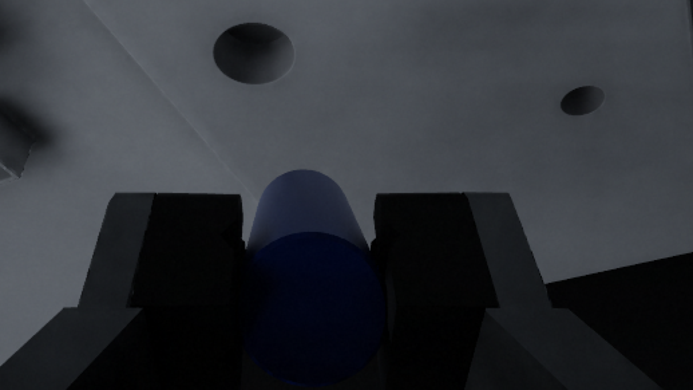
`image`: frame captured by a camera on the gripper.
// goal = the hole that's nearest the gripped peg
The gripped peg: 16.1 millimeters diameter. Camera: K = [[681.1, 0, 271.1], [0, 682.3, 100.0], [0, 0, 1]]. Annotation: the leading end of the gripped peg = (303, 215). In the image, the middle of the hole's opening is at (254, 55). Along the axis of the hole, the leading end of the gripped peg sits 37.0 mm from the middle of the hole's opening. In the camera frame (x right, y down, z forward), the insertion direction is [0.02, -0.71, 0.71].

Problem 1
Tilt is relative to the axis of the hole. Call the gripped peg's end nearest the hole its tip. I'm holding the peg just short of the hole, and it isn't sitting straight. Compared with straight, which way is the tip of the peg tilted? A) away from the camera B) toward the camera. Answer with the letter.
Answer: A
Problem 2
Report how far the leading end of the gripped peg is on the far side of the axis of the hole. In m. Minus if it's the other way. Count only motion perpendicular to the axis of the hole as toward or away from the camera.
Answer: 0.0042
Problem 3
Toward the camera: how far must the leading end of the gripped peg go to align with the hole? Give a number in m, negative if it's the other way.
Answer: 0.0042
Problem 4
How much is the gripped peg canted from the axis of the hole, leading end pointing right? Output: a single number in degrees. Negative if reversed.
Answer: 1
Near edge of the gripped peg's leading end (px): (305, 168)
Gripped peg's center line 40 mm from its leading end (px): (309, 284)
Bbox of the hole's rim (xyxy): [213, 23, 294, 84]
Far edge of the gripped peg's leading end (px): (301, 261)
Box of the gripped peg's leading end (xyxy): [257, 169, 349, 261]
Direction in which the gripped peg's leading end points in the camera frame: [0.03, -0.03, 1.00]
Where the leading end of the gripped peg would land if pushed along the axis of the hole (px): (300, 71)
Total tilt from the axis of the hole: 43°
